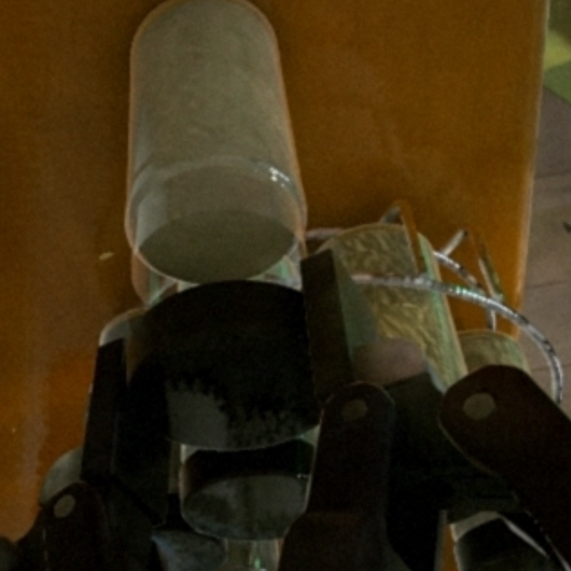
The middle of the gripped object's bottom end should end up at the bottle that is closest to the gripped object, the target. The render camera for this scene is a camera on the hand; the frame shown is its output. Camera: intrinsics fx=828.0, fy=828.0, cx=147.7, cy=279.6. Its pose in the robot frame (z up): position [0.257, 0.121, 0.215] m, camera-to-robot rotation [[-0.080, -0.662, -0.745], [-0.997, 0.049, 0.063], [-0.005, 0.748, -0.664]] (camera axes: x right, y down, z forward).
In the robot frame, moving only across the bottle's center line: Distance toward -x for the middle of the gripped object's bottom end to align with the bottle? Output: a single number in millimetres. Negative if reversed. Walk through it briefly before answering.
Move to the right ≈ -1.6 mm, along [0.04, -1.00, 0.00]
Move away from the viewer ≈ -2.7 mm, along [-1.00, -0.04, 0.00]
x: -1.6 × 0.04 + -2.7 × -1.0 = 2.6 mm
Final answer: -2.6

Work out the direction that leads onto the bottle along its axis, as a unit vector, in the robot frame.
[0.00, 0.00, -1.00]

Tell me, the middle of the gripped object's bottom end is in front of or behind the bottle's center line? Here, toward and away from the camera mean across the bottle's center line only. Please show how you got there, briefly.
Leading end at (232, 348), bottle at (216, 233)
Gap along the axis ≈ 32.3 mm
Pushed straight on, it lands at (223, 240)
Its miss has a component of 8.0 px away from the viewer
Scale that way ≈ 2.93 px/mm
Offset = 8.0 / 2.93 = 2.7 mm
Final answer: Behind

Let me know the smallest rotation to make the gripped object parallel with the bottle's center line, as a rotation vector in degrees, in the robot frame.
[-1, 0, 0]

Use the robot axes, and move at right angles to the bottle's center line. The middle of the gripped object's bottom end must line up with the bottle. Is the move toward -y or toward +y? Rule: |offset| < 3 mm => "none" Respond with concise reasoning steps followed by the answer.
Move to the right ≈ -1.6 mm, along [0.04, -1.00, 0.00]
Move away from the viewer ≈ -2.7 mm, along [-1.00, -0.04, 0.00]
y: -1.6 × -1.0 + -2.7 × -0.04 = 1.7 mm
Final answer: none

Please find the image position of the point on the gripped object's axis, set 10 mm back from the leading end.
(235, 387)

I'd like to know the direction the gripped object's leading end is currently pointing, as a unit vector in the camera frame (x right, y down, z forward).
[-0.01, -0.75, 0.66]

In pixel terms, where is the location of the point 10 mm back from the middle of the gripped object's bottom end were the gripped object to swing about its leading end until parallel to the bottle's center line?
(235, 387)

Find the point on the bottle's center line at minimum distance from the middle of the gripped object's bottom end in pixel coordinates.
(223, 341)
